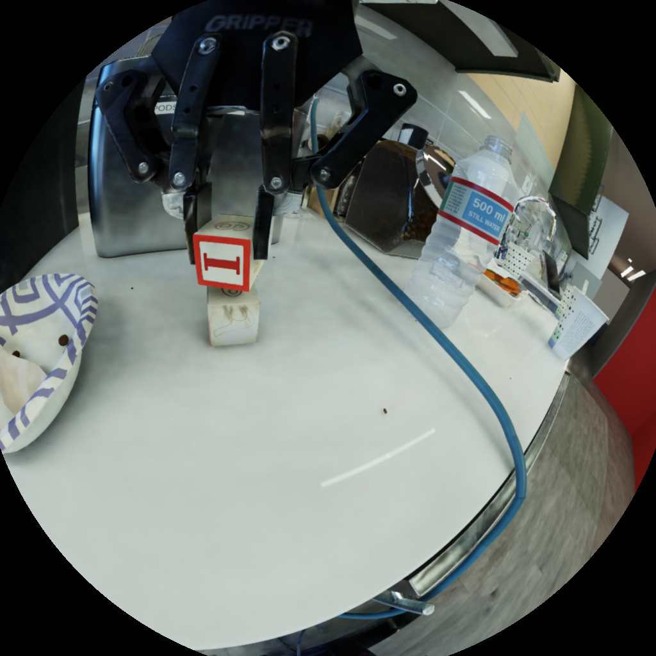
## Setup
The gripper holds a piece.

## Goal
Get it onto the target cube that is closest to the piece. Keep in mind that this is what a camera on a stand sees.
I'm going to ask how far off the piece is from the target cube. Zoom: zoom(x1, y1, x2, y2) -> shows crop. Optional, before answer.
zoom(170, 210, 300, 340)
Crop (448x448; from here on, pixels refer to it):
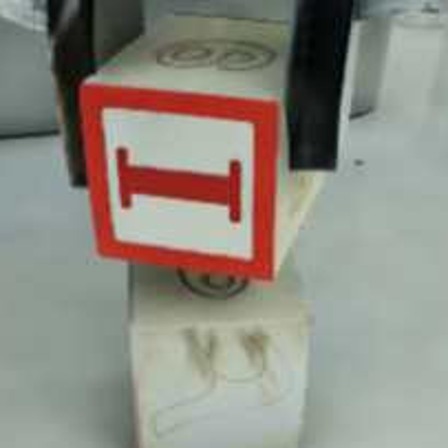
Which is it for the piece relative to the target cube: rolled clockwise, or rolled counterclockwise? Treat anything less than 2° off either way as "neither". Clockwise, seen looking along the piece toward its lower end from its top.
Clockwise
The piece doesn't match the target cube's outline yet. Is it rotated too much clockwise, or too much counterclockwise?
It's rotated too much clockwise.
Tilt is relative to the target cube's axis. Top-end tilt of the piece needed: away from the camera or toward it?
The top end needs tilting 5.0° away from the camera.
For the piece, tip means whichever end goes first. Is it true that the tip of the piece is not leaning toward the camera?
Yes
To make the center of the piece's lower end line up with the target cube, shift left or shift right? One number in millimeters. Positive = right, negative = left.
-0.1
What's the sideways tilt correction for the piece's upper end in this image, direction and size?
Right, 4.2°
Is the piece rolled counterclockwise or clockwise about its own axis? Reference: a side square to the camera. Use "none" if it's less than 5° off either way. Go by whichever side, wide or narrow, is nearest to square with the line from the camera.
Clockwise
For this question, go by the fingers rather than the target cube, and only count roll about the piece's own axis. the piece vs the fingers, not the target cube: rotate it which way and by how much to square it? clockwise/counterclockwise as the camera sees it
counterclockwise, 9.3°
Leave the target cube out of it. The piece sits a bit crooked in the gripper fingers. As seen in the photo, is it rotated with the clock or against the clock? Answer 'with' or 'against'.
with
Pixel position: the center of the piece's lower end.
[216, 216]
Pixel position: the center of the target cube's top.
[213, 273]
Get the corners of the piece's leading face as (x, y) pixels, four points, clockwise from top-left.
[172, 161], [324, 183], [273, 285], [97, 257]
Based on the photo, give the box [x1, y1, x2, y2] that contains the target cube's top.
[127, 228, 313, 329]
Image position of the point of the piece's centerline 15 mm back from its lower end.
[214, 136]
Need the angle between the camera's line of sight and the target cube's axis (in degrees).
58.4
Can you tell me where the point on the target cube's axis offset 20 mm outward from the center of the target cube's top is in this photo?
[218, 166]
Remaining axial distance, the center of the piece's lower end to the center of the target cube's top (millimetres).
11.0 mm
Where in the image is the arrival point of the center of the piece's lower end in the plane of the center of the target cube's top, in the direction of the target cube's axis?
[214, 273]
